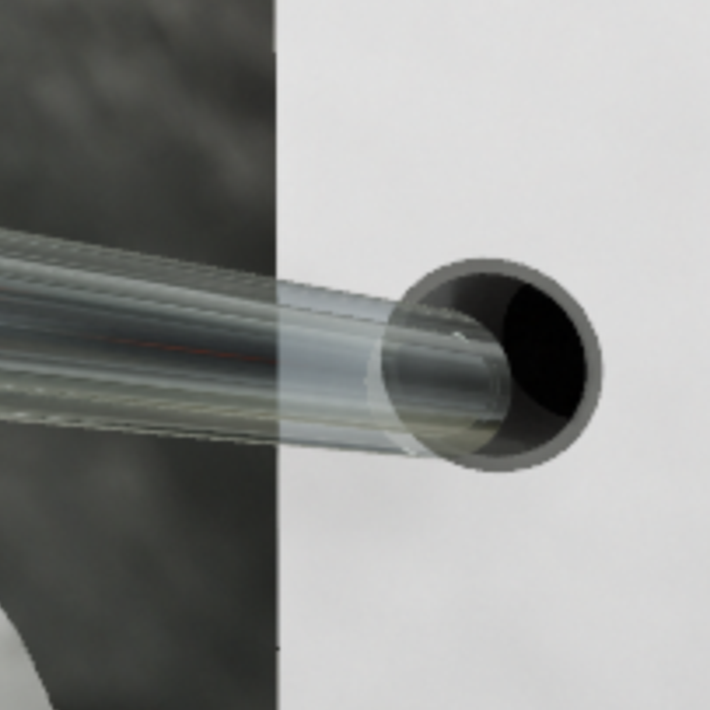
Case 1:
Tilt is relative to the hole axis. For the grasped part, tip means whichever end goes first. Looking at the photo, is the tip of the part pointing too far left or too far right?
It's pointing too far right.
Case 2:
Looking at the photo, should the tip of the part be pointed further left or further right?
It should be pointed further left.
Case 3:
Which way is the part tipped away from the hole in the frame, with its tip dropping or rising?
dropping
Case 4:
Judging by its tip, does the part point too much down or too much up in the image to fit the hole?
down
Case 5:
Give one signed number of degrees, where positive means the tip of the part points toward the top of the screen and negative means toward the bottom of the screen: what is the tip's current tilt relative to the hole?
-6.0
